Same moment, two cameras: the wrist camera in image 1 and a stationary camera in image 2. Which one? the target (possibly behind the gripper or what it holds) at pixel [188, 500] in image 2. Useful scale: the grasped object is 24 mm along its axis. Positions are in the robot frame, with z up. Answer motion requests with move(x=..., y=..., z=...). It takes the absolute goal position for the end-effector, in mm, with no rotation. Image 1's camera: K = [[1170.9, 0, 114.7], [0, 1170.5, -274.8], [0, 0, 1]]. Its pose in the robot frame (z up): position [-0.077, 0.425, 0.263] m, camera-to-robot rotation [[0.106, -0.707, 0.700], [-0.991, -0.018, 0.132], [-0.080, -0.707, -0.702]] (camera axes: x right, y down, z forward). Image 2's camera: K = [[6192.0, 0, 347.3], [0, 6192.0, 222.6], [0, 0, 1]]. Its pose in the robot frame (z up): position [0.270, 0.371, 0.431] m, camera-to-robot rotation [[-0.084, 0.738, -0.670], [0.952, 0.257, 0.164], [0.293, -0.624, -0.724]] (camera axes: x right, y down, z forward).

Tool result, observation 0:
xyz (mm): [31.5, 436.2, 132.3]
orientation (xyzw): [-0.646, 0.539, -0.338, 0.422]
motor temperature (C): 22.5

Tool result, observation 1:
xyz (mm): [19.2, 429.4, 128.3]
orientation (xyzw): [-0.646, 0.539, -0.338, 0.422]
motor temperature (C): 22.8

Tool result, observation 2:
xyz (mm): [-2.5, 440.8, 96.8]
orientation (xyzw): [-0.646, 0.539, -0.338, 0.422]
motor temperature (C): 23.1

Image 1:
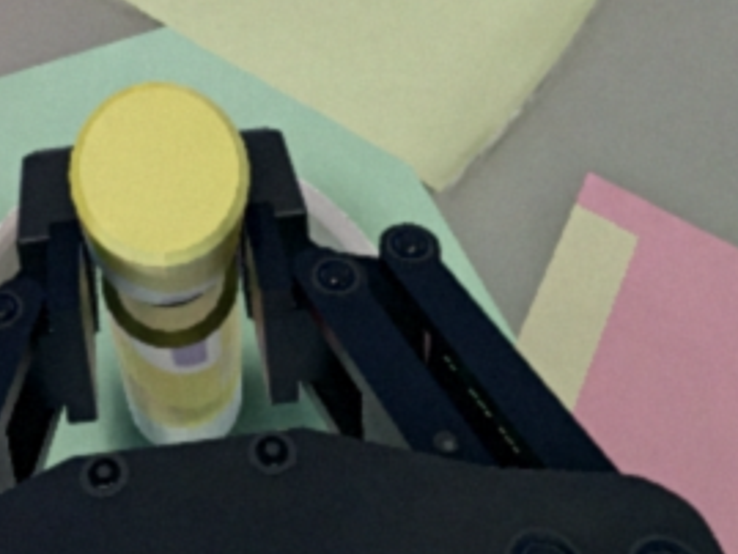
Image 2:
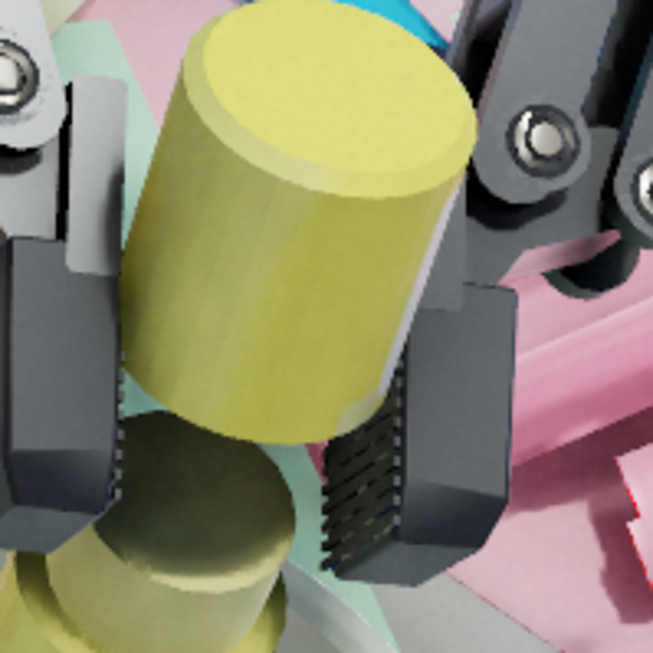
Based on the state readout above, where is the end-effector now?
[-2.5, 440.8, 96.8]

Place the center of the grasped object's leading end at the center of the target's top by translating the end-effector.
move(x=-0.3, y=441.1, z=81.1)

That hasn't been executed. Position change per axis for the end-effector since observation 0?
[-34.0, 4.6, -35.5]

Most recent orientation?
[-0.646, 0.539, -0.338, 0.422]

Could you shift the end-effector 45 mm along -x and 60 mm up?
move(x=-47.5, y=440.8, z=156.8)
